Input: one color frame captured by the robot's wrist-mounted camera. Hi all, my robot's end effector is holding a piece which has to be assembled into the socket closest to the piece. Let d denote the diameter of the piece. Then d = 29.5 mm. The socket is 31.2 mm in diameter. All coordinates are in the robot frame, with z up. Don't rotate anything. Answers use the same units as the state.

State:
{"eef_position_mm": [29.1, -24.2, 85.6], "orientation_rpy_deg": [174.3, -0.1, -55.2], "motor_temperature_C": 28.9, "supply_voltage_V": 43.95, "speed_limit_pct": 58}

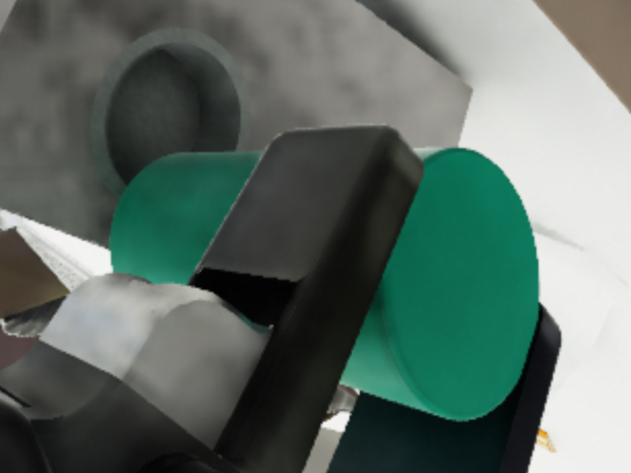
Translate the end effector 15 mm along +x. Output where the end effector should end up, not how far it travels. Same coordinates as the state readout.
[44.1, -24.2, 85.6]

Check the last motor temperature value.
28.9 C
